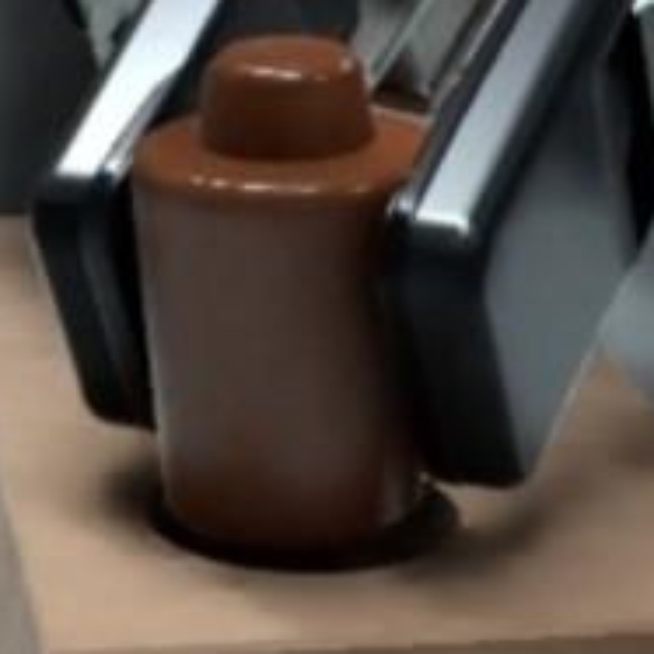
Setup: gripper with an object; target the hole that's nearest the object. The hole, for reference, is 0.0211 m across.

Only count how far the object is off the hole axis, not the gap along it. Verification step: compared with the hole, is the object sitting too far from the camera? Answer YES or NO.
NO

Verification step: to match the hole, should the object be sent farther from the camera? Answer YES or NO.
YES

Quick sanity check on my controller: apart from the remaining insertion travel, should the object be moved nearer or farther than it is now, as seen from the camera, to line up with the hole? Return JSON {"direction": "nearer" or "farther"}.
{"direction": "farther"}

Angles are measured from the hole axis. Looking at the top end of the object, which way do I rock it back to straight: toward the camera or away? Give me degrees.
Away from the camera, 2°

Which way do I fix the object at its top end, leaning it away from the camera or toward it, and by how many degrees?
Away from the camera, 2°

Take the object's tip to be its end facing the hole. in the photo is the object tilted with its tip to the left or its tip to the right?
right
